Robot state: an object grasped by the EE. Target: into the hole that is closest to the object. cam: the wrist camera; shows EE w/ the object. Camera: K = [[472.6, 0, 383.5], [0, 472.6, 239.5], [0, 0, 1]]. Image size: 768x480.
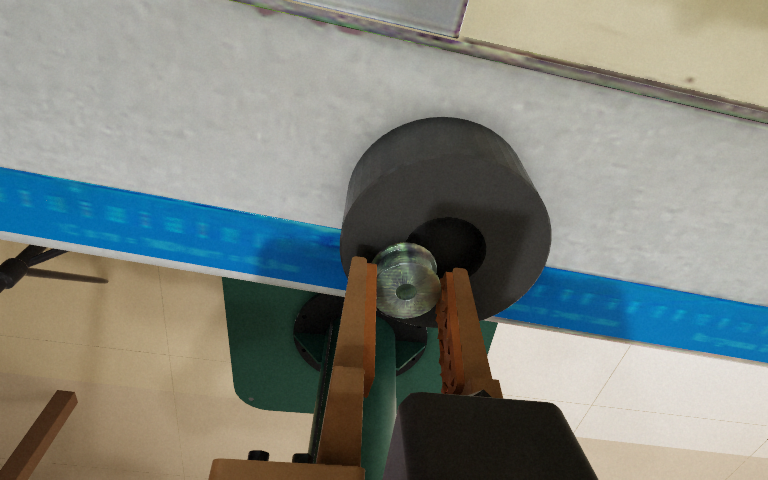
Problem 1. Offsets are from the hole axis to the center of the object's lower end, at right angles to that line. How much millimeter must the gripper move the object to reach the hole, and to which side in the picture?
13.0 mm to the right
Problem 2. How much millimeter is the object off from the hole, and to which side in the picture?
13.0 mm to the left
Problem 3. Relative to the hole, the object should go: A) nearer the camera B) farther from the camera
A
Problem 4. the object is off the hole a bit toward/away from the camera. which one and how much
away, 3.9 mm
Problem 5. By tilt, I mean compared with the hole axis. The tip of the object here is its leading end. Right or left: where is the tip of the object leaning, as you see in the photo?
left
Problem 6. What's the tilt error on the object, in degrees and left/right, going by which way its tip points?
3° left
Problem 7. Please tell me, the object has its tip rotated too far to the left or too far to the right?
Too far to the left.
